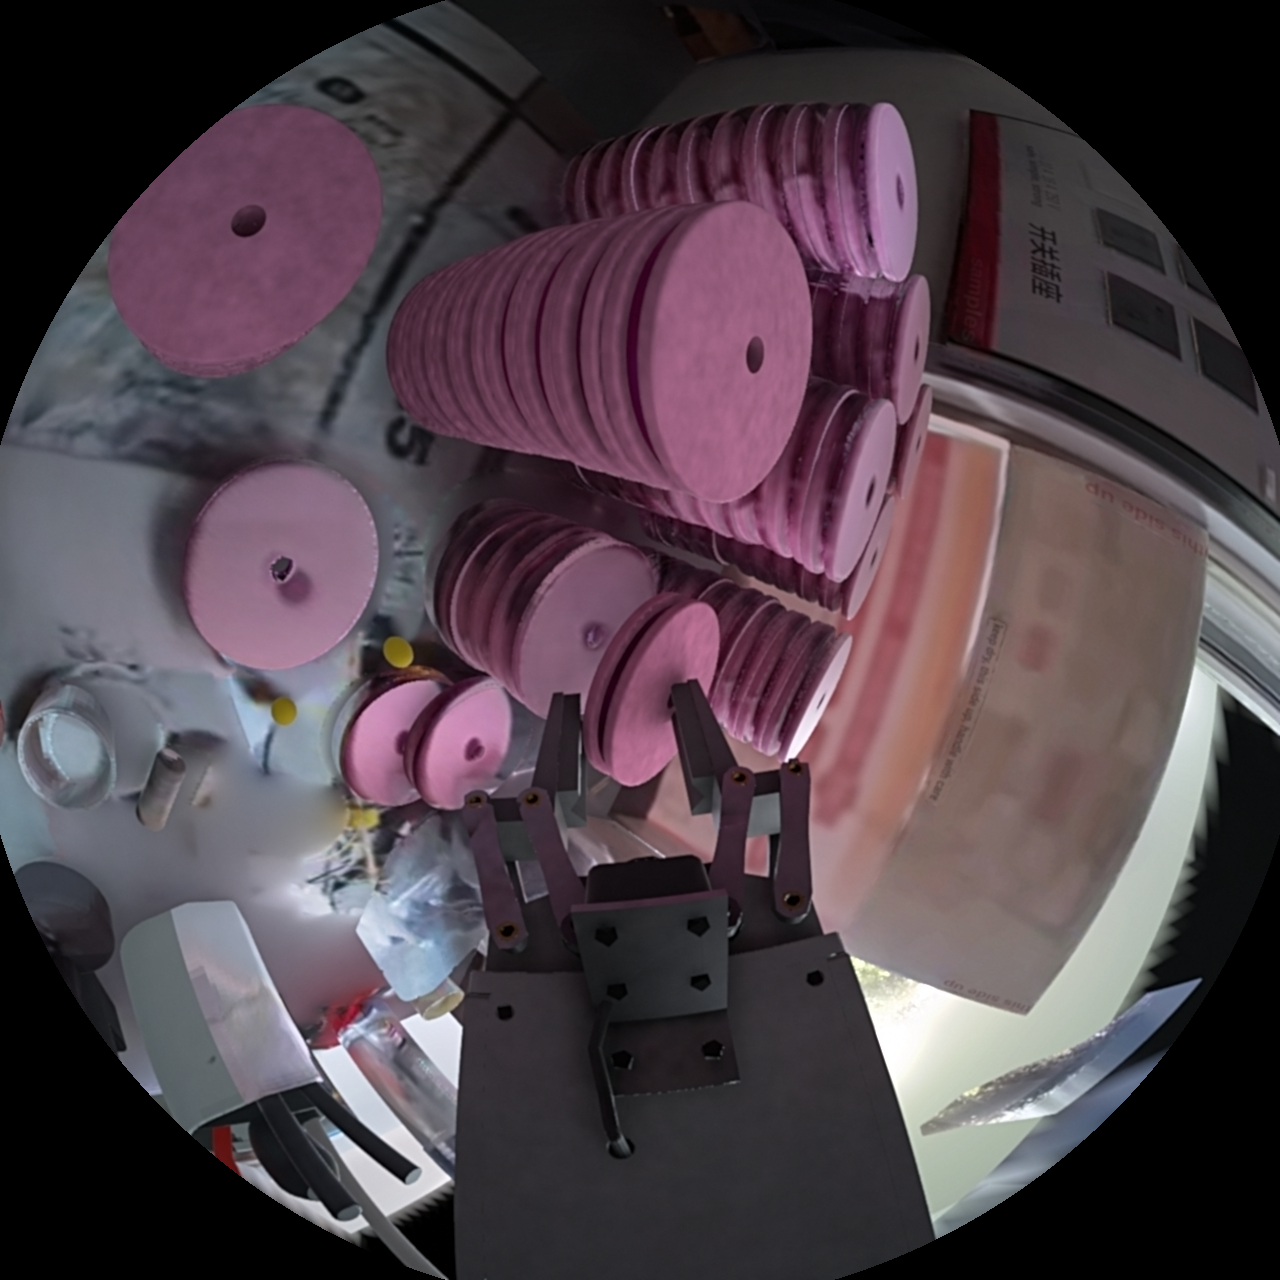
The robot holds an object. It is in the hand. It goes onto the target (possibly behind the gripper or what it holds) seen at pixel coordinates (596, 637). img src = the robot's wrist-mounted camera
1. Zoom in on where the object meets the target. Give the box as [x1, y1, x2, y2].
[340, 510, 720, 890]
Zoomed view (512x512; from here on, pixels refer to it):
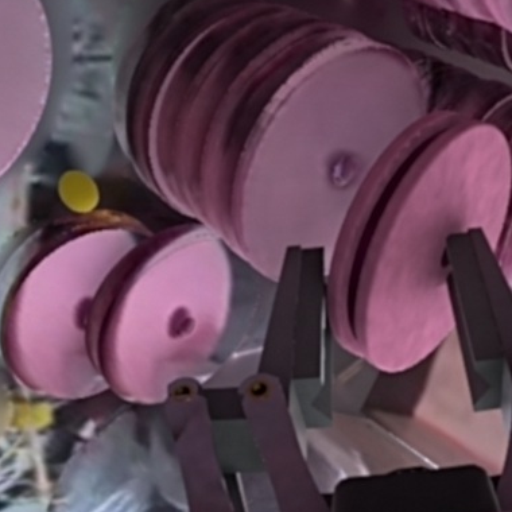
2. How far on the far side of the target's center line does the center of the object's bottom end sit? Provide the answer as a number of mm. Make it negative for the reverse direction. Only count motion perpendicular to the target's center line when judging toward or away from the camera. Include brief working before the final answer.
Leading end at (410, 235), target at (345, 171)
Gap along the axis ≈ 24.8 mm
Pushed straight on, it lands at (357, 203)
Its miss has a component of 26.3 px to the far side
Scale that way ≈ 1.59 px/mm
Offset = 26.3 / 1.59 = 16.5 mm
=> 16.5
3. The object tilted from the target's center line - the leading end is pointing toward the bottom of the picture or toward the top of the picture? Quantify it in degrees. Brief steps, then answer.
Leading end at (410, 235)
10 mm back along its center line: (434, 246)
If it were straight, that would be at (433, 248)
The difference has a component of 3.0 px toward the top of the picture
At about 3.01 px/mm, that's 3.0 / 3.01 = 1.0 mm
Its back end leans asin(1.0 / 10) = 6° that way, so its leading end points toward the bottom of the picture
=> 6° down
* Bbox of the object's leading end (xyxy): [324, 109, 475, 350]
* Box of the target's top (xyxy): [242, 45, 426, 284]
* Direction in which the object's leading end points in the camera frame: [-0.82, -0.33, 0.47]
